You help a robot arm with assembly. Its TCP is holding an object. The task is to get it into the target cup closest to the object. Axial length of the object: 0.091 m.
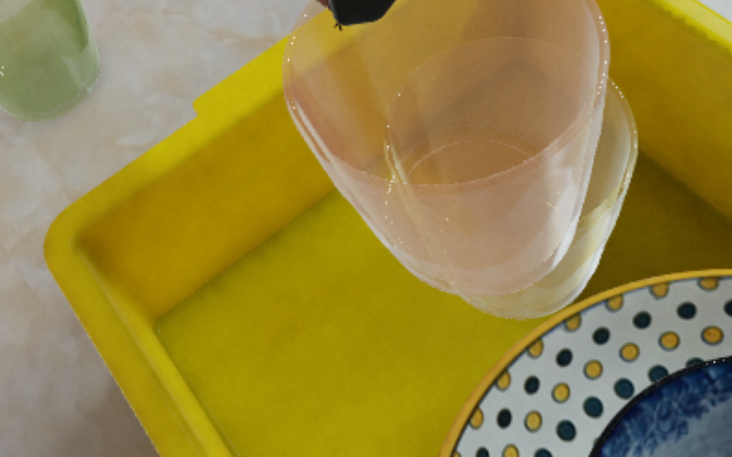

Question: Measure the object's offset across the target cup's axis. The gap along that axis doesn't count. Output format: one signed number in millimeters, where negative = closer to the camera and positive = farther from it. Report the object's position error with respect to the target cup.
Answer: -31.5

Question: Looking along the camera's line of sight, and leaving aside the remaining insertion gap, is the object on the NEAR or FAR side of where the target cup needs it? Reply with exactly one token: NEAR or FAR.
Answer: NEAR

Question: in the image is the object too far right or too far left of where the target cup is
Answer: too far left

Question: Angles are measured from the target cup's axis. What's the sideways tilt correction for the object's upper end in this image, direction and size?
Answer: Right, 3°

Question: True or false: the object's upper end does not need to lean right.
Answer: false
